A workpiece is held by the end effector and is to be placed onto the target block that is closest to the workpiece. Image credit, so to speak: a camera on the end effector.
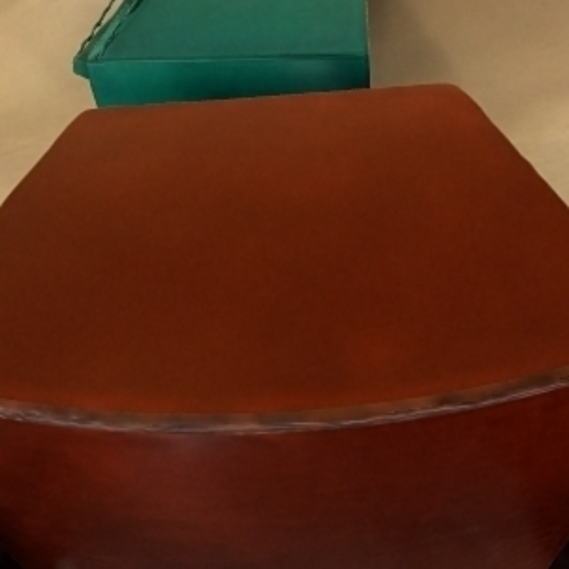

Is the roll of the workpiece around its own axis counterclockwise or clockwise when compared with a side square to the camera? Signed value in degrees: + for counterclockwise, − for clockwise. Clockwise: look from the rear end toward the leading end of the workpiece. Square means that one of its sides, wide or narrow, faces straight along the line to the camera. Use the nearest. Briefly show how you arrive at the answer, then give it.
Across its leading end, its midline runs from (114, 256) to (449, 233)
Square to the camera, that would run from (113, 248) to (448, 241)
So it's rolled about 3° counterclockwise
So: 3
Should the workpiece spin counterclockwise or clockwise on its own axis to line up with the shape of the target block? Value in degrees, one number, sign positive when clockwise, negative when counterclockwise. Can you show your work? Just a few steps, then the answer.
Across its leading end, its midline runs from (114, 256) to (449, 233)
Matched to the target block, that would run from (115, 257) to (449, 232)
So it's rolled about 1° clockwise
So: -1
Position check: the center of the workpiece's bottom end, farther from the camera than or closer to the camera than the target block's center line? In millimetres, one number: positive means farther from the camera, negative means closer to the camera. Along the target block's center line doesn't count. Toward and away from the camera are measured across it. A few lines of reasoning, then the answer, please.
Leading end at (280, 251), target block at (232, 171)
Gap along the axis ≈ 14.8 mm
Pushed straight on, it lands at (290, 182)
Its miss has a component of 0.4 px farther from the camera
Scale that way ≈ 4.28 px/mm
Offset = 0.4 / 4.28 = 0.1 mm
So: 0.1
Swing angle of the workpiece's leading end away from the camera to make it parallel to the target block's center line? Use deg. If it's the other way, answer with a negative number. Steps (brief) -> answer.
If it were straight, the workpiece would be seen about 51° from end-on
It's seen about 36° from end-on
Its rear end leans 51 - 36 = 15° closer to the camera, so its leading end points farther from the camera
So: -15
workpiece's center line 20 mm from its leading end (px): (283, 347)
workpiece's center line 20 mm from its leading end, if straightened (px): (264, 369)
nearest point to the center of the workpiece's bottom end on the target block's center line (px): (215, 238)
